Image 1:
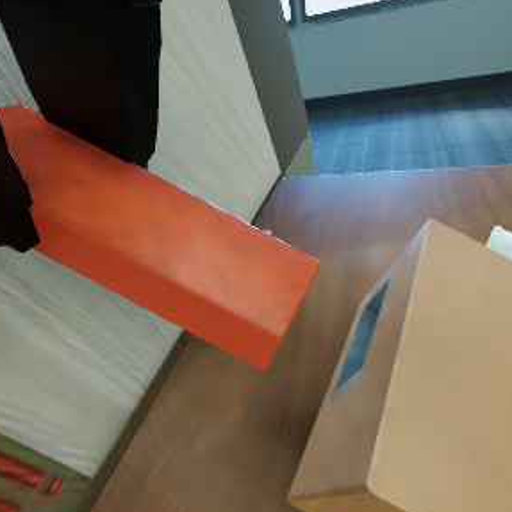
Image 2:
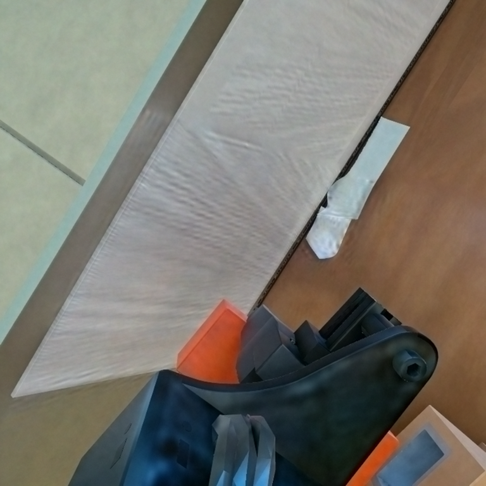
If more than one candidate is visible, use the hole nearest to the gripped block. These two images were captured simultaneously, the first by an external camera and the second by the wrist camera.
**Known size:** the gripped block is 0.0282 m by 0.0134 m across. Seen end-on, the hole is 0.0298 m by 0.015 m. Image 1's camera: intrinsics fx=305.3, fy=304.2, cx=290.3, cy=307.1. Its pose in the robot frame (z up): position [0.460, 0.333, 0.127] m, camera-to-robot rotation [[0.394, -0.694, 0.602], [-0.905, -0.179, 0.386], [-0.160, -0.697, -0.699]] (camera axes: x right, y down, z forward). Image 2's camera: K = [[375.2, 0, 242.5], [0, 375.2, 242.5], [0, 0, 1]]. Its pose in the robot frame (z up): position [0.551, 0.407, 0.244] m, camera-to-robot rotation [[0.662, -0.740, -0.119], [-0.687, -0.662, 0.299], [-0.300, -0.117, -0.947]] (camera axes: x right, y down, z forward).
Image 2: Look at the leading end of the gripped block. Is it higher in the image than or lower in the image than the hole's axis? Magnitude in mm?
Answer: Lower, 8 mm
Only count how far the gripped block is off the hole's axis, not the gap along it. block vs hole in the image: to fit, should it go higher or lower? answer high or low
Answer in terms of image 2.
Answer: high
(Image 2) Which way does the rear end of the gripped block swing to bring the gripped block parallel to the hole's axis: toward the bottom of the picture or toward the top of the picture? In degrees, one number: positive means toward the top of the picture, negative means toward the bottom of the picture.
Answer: 1
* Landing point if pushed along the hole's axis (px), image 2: [399, 483]
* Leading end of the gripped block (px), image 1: [295, 313]
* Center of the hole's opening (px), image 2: [408, 465]
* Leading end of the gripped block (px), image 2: [369, 459]
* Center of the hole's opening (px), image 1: [363, 332]
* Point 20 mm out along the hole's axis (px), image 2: [375, 438]
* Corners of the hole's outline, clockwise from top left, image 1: [390, 277], [361, 367], [334, 391], [364, 307]
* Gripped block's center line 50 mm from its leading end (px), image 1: [109, 215]
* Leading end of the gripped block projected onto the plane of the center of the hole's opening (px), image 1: [361, 348]
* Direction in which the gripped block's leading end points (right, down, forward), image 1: [0.88, 0.47, -0.01]
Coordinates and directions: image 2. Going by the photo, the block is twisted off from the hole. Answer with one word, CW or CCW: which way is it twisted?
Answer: CCW
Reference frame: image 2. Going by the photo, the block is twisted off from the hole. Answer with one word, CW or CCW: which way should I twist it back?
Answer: CW
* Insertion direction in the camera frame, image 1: [0.88, 0.47, -0.03]
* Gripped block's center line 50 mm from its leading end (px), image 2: [276, 389]
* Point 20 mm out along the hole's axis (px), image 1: [294, 295]
